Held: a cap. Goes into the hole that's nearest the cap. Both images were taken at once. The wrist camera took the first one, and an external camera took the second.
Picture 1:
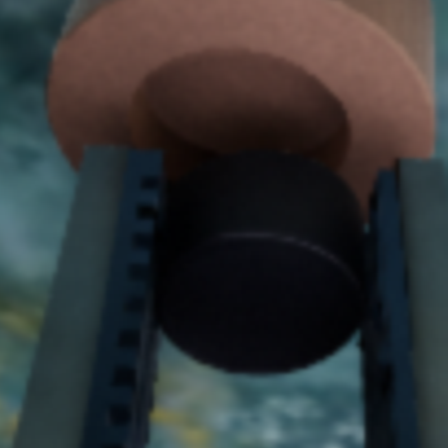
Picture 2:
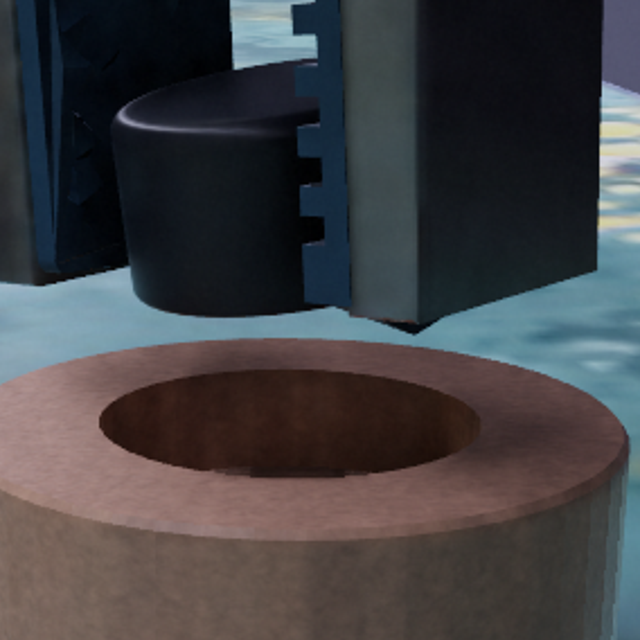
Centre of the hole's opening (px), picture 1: [239, 131]
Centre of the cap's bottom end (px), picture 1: [262, 226]
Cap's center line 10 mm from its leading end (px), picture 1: [260, 285]
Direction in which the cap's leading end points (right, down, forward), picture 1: [-0.03, -0.57, 0.82]
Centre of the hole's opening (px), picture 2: [289, 418]
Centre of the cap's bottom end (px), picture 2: [297, 266]
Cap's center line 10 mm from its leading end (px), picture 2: [279, 140]
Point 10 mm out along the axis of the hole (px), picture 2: [291, 290]
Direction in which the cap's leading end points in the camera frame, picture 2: [0.15, 0.92, 0.37]
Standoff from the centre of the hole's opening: 10.2 mm
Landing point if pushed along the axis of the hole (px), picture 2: [295, 392]
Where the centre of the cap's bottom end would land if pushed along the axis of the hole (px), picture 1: [270, 165]
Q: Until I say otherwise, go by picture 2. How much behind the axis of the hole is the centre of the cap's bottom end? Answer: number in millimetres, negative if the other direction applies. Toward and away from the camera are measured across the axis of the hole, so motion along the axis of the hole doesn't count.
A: 7.5
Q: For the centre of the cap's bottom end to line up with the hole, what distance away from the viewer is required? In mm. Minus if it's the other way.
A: -7.5
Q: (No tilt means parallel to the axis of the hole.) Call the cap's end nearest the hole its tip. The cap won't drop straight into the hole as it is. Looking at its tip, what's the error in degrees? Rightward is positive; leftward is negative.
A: +8.6°
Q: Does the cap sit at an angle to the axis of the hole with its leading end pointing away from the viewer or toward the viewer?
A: Away
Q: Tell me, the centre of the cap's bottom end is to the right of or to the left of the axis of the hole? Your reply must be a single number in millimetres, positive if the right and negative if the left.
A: 0.5
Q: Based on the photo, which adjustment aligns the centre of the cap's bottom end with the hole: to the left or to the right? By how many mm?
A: Left, 0.5 mm
